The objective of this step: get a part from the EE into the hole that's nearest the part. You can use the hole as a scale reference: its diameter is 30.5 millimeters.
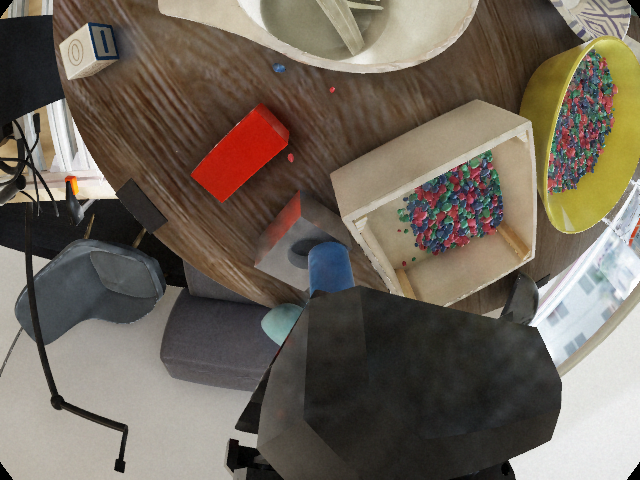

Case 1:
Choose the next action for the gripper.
Tilt the part's tail end 3 degrees to the near side, pivoting on its leading end. Move the part 14 mm left and 3 mm to the near side. Then guide it straight in.
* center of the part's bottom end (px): x=328, y=256
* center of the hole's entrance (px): x=308, y=254
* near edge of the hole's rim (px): x=305, y=237
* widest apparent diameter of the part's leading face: 41 px
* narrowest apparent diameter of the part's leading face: 28 px
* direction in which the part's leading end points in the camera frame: [-0.07, -0.66, 0.75]
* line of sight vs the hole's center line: 41 degrees
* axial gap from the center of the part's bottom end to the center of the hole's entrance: 1 mm
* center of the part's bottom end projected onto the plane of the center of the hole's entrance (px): x=328, y=255
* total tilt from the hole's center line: 3 degrees
